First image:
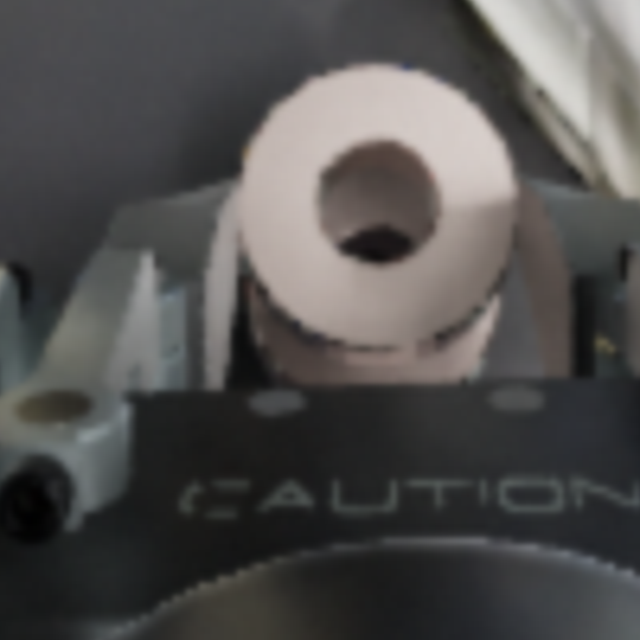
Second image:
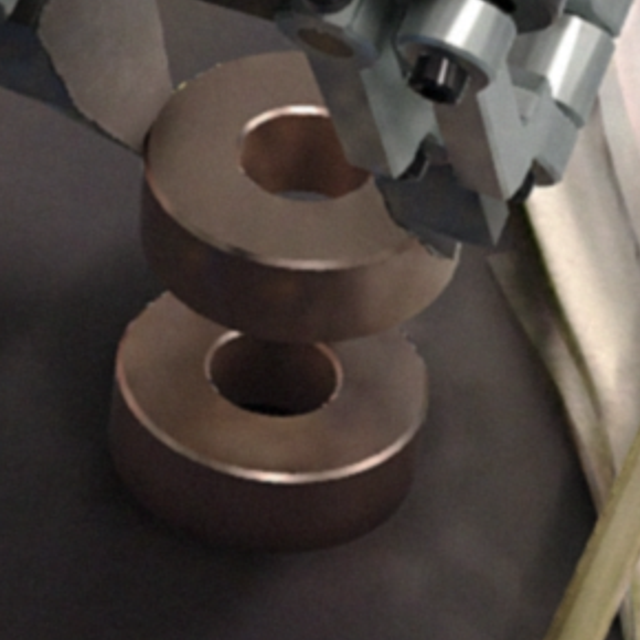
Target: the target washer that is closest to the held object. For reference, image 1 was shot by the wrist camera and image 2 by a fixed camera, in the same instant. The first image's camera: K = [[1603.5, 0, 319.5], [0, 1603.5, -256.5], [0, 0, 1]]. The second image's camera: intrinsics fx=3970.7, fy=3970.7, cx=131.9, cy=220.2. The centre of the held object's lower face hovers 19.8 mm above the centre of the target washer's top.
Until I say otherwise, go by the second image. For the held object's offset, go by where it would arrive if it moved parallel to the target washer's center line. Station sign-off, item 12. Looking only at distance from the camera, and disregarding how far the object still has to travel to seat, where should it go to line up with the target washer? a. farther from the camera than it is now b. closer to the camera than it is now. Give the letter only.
b
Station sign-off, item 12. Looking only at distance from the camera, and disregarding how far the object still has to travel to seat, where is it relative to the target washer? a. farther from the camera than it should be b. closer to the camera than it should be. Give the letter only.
a
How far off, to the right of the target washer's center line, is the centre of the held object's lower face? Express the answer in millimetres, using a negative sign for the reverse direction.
+0.7
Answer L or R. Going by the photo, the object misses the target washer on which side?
R
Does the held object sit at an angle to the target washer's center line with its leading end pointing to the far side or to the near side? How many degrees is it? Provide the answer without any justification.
far side, 4°
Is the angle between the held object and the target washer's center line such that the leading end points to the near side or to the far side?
far side
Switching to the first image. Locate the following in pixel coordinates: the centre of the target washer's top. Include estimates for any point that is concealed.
(374, 281)
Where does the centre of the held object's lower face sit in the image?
(376, 222)
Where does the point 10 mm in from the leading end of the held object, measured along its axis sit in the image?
(377, 206)
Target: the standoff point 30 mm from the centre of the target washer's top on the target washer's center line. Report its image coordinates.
(381, 222)
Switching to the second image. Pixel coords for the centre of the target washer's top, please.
(273, 370)
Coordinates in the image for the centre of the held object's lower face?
(299, 235)
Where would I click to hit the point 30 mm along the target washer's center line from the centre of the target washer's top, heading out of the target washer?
(301, 185)
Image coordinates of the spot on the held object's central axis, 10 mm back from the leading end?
(304, 175)
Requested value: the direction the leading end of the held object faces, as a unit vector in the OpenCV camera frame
[-0.03, 0.74, 0.68]
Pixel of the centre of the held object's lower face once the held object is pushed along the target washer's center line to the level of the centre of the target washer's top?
(281, 355)
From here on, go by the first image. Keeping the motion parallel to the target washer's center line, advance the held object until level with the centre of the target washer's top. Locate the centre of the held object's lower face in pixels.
(372, 260)
